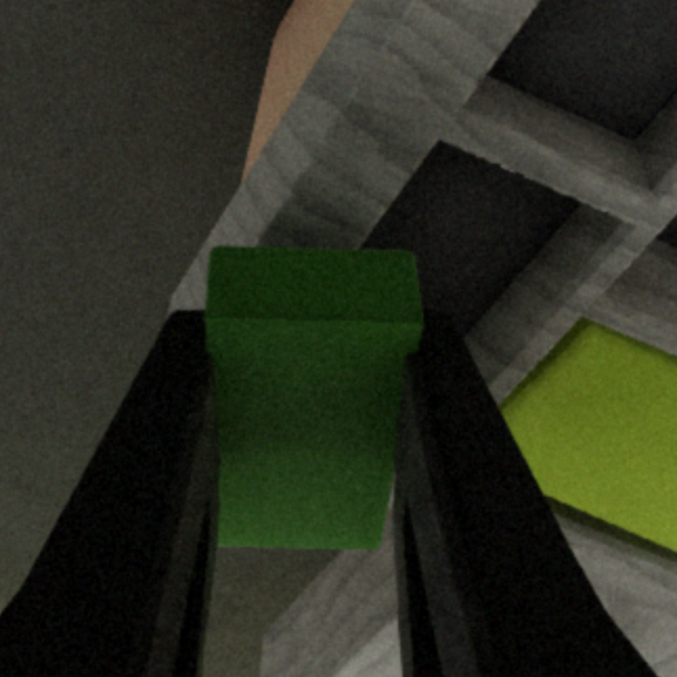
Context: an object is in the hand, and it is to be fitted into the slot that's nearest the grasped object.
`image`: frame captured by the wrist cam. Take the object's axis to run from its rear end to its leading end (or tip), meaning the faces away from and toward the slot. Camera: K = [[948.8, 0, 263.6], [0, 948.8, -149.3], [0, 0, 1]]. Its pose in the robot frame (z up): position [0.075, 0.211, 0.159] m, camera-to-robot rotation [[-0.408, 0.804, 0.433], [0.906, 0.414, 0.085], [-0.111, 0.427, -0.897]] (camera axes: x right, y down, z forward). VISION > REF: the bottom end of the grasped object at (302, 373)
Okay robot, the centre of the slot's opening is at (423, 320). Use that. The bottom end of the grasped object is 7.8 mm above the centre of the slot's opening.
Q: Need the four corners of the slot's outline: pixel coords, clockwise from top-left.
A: (438, 142), (630, 227), (411, 464), (249, 397)
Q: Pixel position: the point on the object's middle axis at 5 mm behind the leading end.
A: (303, 423)
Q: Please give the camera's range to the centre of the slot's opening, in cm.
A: 11.8 cm
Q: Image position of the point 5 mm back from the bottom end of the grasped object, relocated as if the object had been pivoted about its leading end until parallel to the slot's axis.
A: (298, 419)
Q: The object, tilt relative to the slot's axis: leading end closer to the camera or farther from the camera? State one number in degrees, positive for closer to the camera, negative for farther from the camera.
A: 7
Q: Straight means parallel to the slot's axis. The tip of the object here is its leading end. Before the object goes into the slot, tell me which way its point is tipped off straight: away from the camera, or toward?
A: Toward
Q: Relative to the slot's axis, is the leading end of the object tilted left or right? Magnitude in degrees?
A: 5 degrees left
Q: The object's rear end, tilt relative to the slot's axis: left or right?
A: Right
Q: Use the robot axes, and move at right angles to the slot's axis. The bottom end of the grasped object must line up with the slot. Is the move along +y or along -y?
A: +y
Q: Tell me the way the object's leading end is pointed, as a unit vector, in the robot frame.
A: [-0.06, -0.14, -0.99]
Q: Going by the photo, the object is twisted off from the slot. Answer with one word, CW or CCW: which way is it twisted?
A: CCW
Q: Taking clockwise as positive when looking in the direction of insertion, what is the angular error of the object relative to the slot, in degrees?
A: -23°
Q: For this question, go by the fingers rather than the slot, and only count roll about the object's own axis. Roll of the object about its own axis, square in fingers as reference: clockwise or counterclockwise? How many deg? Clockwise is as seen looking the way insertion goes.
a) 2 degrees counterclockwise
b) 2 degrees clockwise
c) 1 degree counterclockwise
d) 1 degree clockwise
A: b
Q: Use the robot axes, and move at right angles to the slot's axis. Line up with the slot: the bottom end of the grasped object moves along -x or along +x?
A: -x
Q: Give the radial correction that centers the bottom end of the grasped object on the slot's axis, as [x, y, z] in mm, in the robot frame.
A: [-5.4, 11.7, 0.0]
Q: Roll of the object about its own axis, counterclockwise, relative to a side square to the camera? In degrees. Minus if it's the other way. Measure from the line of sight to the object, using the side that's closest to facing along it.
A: -3
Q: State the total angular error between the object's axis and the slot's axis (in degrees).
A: 9
